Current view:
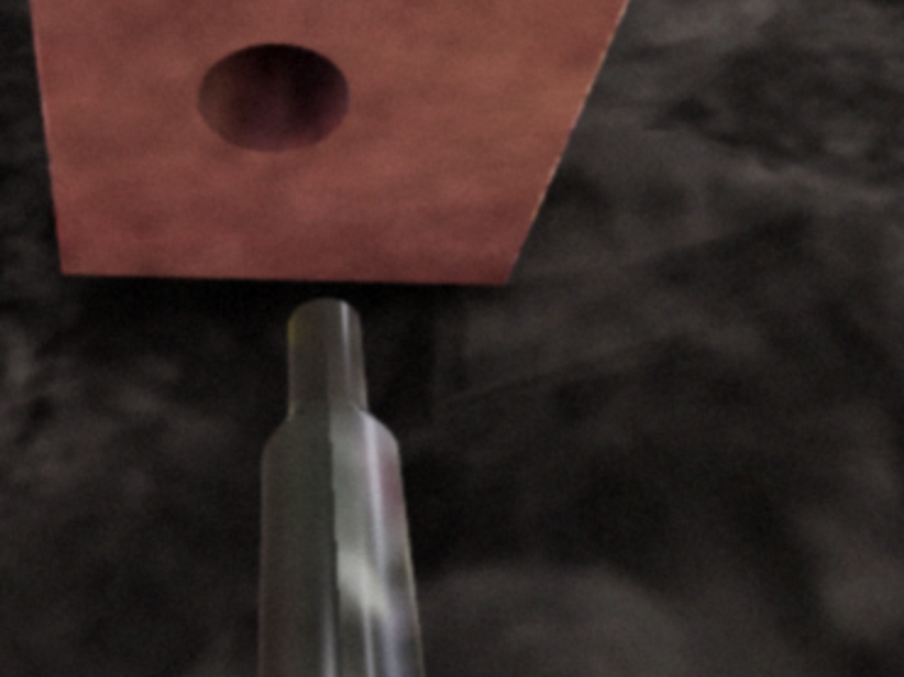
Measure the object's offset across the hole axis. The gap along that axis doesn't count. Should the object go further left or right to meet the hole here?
left
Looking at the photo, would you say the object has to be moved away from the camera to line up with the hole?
No
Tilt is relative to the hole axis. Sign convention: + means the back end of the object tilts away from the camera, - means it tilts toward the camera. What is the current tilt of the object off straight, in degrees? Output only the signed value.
-11
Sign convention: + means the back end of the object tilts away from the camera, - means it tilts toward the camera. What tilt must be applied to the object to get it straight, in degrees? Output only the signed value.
+11
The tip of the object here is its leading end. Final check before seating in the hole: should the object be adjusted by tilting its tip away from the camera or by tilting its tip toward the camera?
It should be adjusted by tilting its tip 11° toward the camera.
